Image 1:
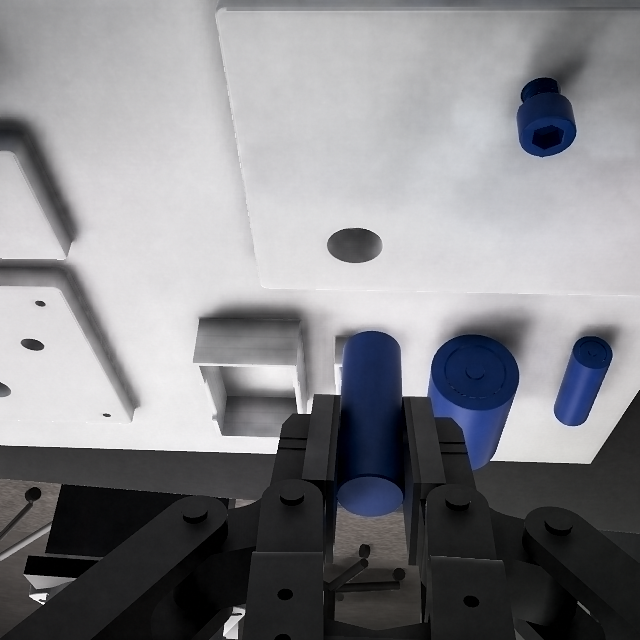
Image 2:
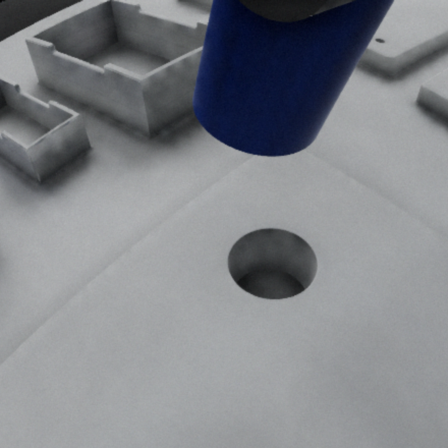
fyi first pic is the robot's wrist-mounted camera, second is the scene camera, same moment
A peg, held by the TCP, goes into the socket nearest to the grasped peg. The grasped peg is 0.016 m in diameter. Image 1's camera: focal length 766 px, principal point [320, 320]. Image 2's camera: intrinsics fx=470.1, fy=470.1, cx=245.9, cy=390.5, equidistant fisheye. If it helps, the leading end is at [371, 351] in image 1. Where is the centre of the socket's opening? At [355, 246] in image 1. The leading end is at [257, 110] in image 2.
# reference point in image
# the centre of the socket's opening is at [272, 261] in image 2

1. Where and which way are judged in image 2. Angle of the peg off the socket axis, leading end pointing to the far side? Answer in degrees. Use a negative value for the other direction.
+10
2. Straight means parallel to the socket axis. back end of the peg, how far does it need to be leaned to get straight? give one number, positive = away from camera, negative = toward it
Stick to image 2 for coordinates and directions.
+10°
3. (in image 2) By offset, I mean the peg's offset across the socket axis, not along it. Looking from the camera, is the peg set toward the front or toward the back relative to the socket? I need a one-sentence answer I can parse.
It is set toward the front.
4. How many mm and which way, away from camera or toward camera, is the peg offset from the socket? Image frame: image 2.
4 mm toward the camera.
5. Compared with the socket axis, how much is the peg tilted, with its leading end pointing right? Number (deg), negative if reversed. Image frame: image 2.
-13
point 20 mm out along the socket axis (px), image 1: [353, 300]
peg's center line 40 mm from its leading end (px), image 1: [370, 465]
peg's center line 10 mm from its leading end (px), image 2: [279, 51]
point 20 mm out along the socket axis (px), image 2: [279, 185]
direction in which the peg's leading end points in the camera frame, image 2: [-0.22, 0.19, 0.96]
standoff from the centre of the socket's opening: 37 mm
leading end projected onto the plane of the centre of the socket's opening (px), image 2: [252, 278]
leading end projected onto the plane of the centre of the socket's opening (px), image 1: [373, 247]
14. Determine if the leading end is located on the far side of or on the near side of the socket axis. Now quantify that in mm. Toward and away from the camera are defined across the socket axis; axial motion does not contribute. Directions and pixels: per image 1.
0 mm
